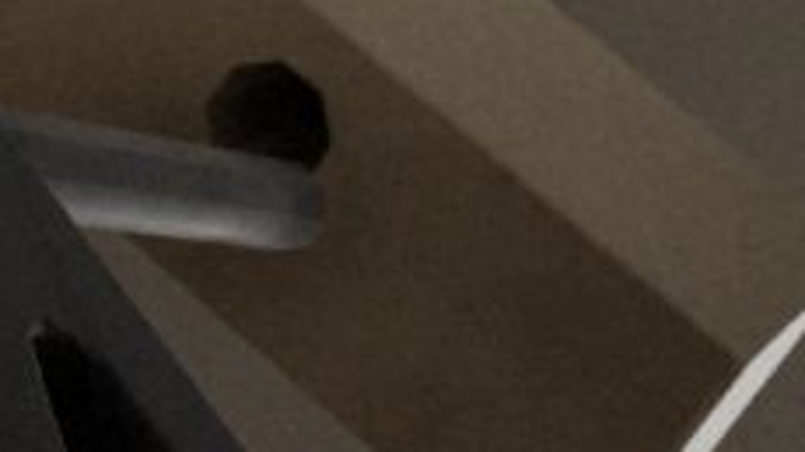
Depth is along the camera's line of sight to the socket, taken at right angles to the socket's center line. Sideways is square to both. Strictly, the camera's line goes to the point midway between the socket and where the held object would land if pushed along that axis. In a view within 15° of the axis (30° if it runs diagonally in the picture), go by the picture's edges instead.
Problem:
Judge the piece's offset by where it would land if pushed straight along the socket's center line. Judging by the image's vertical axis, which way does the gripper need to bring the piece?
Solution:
Up
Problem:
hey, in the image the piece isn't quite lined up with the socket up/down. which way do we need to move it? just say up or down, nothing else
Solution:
up
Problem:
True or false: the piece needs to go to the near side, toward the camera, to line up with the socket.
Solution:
False
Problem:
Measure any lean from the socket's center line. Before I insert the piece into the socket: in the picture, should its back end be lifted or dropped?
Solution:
Dropped
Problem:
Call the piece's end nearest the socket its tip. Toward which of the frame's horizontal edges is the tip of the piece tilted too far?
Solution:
Toward the bottom edge
